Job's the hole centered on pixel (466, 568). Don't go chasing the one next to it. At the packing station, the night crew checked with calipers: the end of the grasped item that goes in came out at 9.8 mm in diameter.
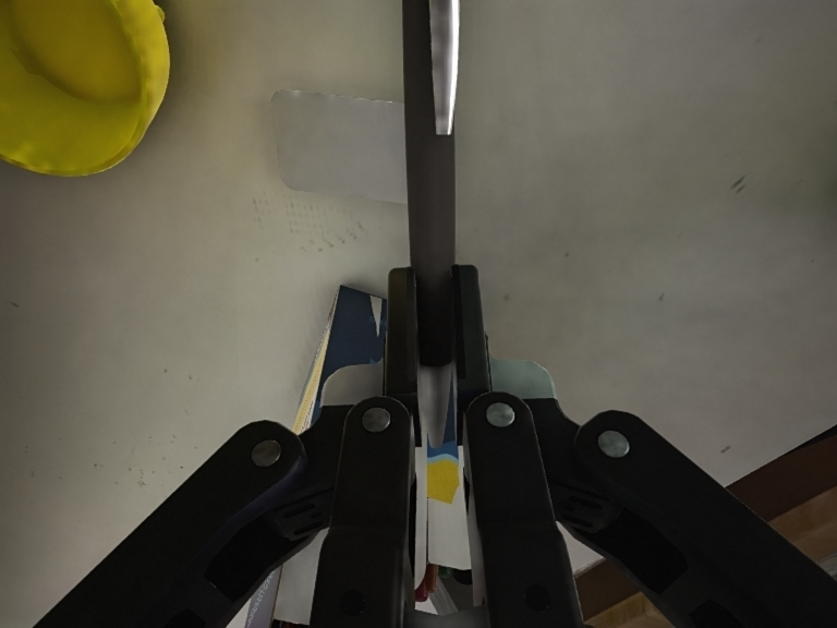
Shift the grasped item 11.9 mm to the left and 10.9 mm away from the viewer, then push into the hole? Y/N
No. That move goes the wrong way. Swing the grasped item's rear end 4° to the right and 23° toward the viewer, pivoting on its leading end. Move the grasped item 11.9 mm to the right and 10.9 mm away from the viewer. Then guide it straight in.

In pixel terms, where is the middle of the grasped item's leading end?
[436, 446]

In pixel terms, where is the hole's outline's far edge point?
[467, 553]

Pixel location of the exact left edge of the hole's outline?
[450, 567]

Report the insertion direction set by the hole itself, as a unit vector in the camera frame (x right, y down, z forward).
[0.02, 0.76, 0.65]

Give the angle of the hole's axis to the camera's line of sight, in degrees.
23

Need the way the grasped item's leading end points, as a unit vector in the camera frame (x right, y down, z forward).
[0.03, 0.95, 0.30]

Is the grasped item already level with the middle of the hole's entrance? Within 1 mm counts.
no

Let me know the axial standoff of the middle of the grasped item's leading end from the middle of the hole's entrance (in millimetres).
97.1

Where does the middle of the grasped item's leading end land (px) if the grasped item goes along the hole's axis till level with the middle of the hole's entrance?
[434, 594]

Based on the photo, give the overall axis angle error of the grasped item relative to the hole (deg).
23
